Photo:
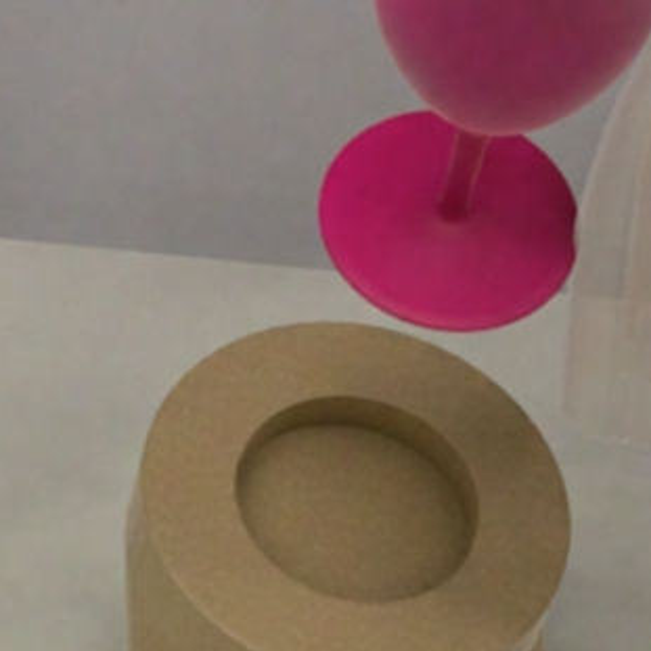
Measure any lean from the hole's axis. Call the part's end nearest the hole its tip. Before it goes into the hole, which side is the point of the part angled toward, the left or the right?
It's angled toward the right.

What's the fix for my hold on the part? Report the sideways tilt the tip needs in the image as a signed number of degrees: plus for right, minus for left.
-2.7°

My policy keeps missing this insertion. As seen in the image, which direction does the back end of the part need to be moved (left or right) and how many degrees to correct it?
Right, 2.7 degrees

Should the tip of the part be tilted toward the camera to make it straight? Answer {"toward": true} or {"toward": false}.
{"toward": true}

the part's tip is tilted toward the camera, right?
no

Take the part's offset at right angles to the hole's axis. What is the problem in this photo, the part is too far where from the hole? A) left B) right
A
